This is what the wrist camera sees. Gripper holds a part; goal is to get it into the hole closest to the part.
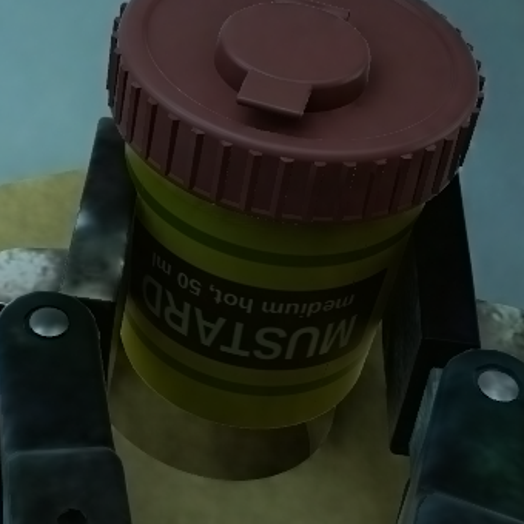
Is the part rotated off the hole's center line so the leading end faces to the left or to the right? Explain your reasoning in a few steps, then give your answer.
Leading end at [240, 336]
50 mm back along its center line: [293, 71]
If it were straight, that would be at [343, 86]
The difference has a component of 52.1 px to the left
At about 7.64 px/mm, that's 52.1 / 7.64 = 6.8 mm
Its rear end leans asin(6.8 / 50) = 8° that way, so its leading end points to the right
Answer: right
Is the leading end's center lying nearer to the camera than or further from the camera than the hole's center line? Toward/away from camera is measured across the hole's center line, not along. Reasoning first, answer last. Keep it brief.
Leading end at [240, 336], hole at [209, 368]
Gap along the axis ≈ 6.9 mm
Pushed straight in, it lands at [229, 365]
Its miss has a component of 11.0 px further from the camera
Scale that way ≈ 4.71 px/mm
Offset = 11.0 / 4.71 = 2.3 mm
Answer: further
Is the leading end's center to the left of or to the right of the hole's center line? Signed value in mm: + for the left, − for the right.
-2.5
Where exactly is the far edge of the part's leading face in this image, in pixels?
[271, 259]
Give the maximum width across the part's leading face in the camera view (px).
247
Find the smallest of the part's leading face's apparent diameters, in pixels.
175
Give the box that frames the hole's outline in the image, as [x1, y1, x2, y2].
[81, 272, 335, 480]
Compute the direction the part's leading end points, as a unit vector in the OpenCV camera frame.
[-0.10, 0.80, 0.59]
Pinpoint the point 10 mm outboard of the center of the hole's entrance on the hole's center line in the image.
[226, 326]
